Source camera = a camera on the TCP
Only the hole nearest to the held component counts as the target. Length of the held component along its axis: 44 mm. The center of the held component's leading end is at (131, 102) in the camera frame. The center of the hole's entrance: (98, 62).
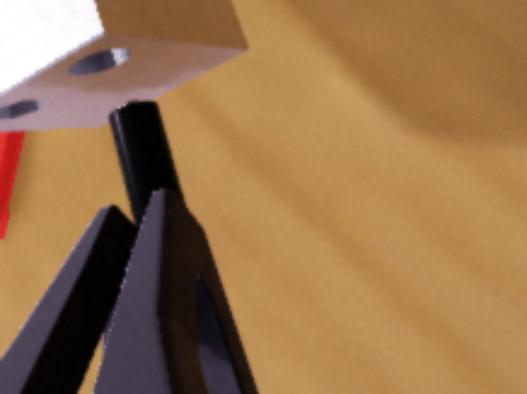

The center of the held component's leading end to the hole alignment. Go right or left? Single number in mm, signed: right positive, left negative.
-4
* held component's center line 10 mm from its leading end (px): (144, 151)
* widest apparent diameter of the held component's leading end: 50 px
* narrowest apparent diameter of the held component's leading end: 11 px
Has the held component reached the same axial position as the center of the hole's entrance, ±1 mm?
no
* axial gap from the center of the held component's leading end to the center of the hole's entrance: 10 mm
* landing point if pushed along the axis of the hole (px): (117, 56)
